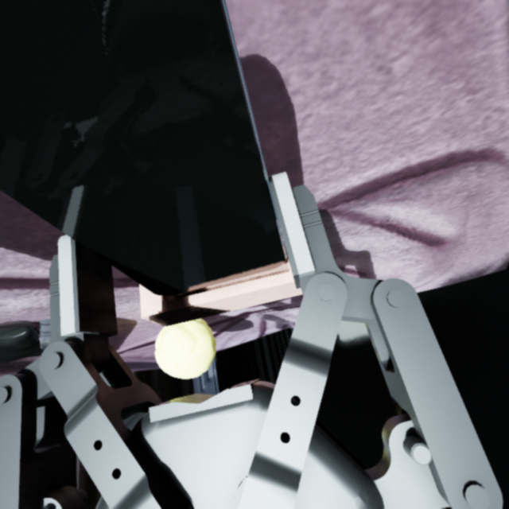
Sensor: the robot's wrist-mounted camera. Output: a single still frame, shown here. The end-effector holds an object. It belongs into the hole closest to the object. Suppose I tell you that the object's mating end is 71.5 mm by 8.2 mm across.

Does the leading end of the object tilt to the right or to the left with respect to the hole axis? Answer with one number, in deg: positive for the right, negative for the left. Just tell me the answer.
1

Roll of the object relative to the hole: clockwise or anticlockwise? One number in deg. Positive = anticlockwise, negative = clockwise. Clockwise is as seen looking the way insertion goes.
1

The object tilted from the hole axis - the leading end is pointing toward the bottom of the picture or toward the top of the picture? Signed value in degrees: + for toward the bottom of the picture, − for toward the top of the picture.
4

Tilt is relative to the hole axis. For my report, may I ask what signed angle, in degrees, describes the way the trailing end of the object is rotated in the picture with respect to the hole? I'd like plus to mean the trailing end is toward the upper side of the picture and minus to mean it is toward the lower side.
+4°
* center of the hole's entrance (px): (224, 279)
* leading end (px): (222, 276)
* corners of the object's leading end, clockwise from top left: (167, 283), (276, 255), (279, 268), (168, 297)
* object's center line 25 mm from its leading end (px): (207, 256)
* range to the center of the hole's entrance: 17.8 cm
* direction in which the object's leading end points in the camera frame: [0.19, 0.42, 0.89]
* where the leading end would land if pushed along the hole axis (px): (224, 279)
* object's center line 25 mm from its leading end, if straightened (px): (208, 260)
